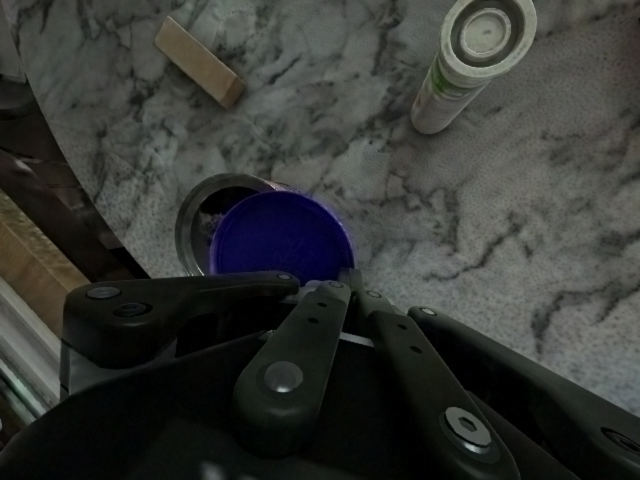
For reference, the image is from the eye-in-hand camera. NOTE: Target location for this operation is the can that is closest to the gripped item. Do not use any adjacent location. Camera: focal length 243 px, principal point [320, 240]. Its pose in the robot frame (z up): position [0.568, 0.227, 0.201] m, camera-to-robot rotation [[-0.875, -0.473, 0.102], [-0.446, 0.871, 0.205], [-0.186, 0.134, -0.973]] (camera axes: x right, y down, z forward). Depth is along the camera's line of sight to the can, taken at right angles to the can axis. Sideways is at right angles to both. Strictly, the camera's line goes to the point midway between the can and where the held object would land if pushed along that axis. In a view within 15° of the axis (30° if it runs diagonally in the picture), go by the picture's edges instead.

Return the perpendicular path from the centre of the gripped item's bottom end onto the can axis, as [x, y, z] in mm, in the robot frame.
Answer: [33.9, 3.3, 0.0]

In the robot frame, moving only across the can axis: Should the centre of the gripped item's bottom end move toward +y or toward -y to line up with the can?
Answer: +y

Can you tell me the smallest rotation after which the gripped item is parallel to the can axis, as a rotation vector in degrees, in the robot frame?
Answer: [-1, -1, 0]

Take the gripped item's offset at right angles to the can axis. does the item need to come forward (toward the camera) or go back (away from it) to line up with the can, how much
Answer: back, 23.8 mm

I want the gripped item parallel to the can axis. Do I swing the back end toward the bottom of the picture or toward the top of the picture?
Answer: down

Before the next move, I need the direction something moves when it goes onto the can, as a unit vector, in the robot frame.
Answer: [0.00, 0.00, -1.00]

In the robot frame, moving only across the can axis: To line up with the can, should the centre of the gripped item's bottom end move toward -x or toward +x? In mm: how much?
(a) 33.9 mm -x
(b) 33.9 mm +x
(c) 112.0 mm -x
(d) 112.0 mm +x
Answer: b

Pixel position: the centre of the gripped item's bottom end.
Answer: [282, 265]

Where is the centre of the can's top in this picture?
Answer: [234, 242]

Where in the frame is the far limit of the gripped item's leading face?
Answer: [224, 289]

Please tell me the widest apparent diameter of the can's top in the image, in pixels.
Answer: 139

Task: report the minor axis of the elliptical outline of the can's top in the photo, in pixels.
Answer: 124

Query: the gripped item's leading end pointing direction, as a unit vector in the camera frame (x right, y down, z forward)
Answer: [0.20, -0.11, 0.97]

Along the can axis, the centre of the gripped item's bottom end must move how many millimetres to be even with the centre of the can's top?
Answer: 1.7 mm

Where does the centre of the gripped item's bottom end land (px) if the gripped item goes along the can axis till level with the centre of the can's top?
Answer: [283, 264]
